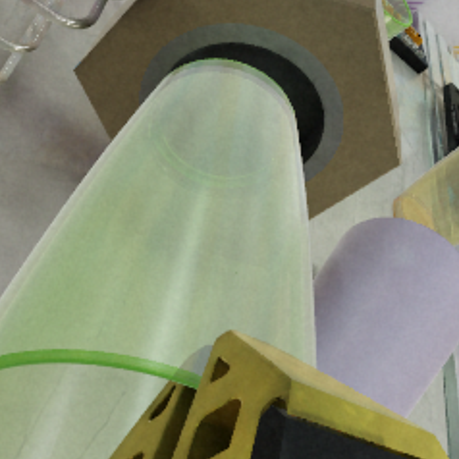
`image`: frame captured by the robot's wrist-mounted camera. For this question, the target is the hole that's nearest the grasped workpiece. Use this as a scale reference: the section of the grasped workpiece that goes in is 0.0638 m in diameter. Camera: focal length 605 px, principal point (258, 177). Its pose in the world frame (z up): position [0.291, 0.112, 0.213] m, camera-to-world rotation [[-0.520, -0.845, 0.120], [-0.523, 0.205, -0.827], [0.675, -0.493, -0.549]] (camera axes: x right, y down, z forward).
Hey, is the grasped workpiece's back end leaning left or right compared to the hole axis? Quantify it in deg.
1° right
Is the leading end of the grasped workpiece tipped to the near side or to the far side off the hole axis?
far side
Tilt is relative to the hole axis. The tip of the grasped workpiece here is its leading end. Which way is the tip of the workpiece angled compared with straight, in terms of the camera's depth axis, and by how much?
Away from the camera, 4°
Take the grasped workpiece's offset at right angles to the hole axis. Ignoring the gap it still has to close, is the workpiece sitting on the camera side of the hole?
No
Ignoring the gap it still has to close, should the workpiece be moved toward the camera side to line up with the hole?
Yes
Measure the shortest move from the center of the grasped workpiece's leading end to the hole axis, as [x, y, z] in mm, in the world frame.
[-2.7, -1.9, 6.2]
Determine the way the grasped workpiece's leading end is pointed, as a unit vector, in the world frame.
[0.55, -0.83, -0.06]
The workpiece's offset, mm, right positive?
-5.8 mm
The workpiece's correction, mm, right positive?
5.8 mm
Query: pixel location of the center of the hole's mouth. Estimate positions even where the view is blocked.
(240, 118)
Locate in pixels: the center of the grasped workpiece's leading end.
(222, 124)
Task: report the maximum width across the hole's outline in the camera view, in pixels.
168
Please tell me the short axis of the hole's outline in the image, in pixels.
136
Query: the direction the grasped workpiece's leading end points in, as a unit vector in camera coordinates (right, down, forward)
[0.11, -0.61, 0.79]
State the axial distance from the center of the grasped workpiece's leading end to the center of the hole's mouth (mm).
1.8
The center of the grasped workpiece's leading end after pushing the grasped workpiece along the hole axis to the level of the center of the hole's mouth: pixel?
(223, 122)
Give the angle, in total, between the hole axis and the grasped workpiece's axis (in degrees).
4
